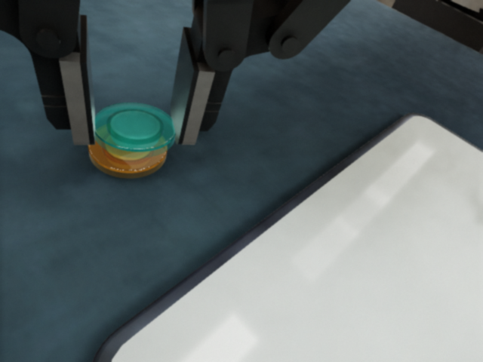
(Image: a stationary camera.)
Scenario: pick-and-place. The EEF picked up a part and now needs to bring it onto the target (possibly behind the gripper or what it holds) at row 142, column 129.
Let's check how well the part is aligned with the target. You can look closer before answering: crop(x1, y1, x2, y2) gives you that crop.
crop(70, 80, 220, 230)
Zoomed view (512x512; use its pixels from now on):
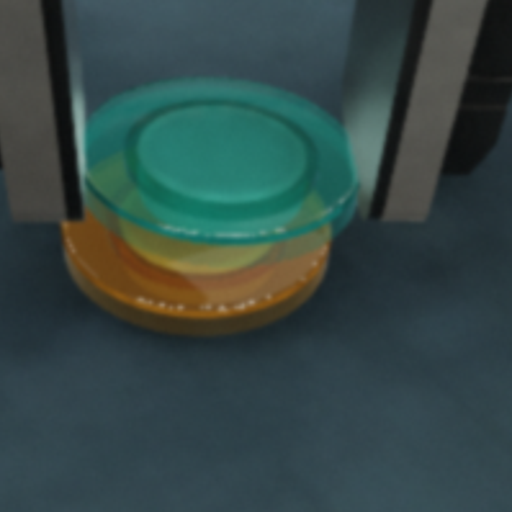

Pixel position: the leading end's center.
(222, 190)

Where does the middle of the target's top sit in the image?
(201, 213)

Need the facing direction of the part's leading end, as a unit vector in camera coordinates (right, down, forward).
[-0.23, 0.71, 0.66]

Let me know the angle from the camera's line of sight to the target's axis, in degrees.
48°

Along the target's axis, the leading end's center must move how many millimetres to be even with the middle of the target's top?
5.2 mm

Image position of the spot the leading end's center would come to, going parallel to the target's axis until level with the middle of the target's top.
(221, 224)

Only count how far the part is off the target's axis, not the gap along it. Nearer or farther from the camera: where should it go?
farther

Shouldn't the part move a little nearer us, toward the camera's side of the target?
No

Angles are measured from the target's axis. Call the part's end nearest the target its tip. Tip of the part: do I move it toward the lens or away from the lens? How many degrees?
Away from the lens, 3°

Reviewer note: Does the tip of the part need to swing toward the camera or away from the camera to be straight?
The tip needs to swing 3° away from the camera.
